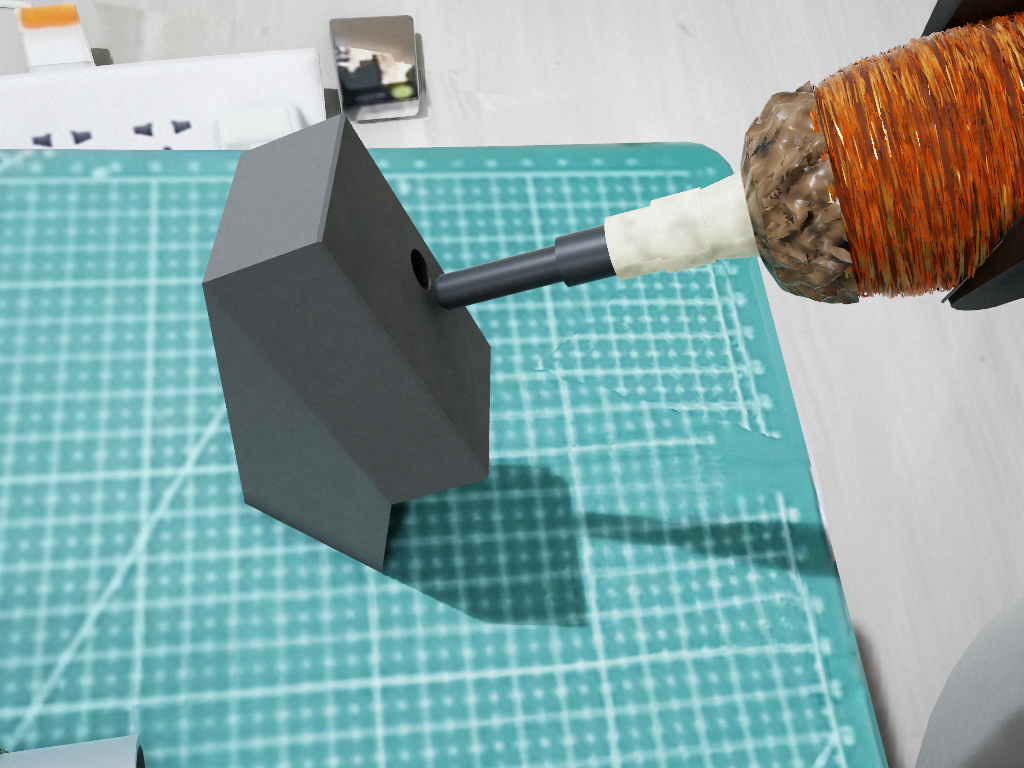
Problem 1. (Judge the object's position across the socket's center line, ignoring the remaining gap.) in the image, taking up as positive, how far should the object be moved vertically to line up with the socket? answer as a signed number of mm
+5.1 mm
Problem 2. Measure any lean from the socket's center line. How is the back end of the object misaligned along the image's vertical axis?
Tilted down
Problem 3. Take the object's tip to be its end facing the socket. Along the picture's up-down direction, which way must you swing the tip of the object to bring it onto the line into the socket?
Downward
